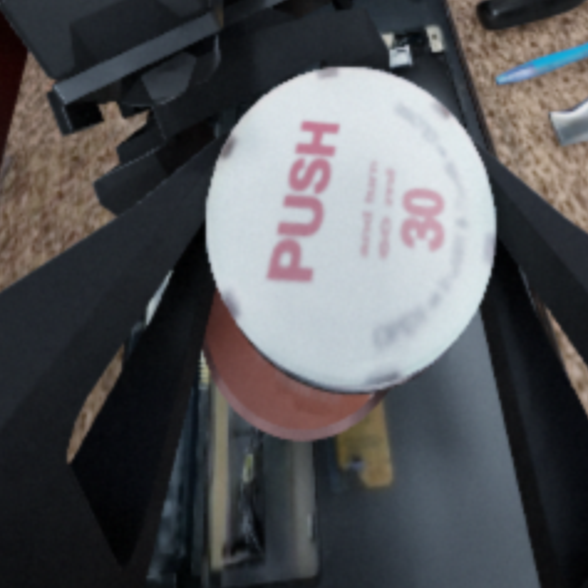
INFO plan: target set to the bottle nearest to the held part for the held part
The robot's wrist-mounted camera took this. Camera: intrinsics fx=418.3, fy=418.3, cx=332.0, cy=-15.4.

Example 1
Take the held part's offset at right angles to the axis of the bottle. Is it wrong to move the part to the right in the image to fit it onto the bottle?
Yes
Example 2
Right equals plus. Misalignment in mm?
11.3 mm
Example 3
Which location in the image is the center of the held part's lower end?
[348, 209]
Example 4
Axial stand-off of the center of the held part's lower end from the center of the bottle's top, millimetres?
Can't tell exactly when looking along the axis: about 3 to 15 mm. A side view would help.
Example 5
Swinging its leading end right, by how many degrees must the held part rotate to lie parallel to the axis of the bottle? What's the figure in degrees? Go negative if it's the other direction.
6
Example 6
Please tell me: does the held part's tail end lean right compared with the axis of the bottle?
Yes
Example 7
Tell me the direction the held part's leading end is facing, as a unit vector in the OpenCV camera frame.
[0.02, 0.67, 0.74]
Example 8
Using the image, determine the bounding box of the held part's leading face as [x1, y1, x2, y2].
[214, 88, 486, 394]
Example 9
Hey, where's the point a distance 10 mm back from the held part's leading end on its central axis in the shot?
[348, 196]
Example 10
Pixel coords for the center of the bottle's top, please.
[303, 282]
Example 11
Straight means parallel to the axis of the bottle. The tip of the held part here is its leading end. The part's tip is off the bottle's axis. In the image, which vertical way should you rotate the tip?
Up
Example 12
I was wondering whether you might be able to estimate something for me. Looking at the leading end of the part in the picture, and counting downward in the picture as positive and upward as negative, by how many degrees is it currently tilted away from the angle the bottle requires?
+8°
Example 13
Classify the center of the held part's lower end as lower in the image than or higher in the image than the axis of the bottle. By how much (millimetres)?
Higher, 13.5 mm
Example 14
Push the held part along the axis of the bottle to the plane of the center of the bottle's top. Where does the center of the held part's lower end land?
[352, 213]
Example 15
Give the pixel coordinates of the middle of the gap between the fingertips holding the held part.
[347, 155]
